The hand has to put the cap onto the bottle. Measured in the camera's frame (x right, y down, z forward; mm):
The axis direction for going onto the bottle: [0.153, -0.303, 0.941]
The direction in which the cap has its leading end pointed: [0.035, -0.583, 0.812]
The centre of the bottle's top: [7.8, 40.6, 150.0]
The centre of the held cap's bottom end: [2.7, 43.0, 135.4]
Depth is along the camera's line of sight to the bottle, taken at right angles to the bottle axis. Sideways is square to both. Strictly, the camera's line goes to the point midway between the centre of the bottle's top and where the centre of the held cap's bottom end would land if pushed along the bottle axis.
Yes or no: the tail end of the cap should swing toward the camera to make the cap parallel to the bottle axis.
Yes

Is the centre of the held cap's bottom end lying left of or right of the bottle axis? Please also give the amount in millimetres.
Left, 3 mm

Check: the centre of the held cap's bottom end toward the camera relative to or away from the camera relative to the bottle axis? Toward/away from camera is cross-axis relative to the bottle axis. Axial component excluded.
Toward

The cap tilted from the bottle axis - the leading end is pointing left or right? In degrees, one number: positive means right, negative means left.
-9
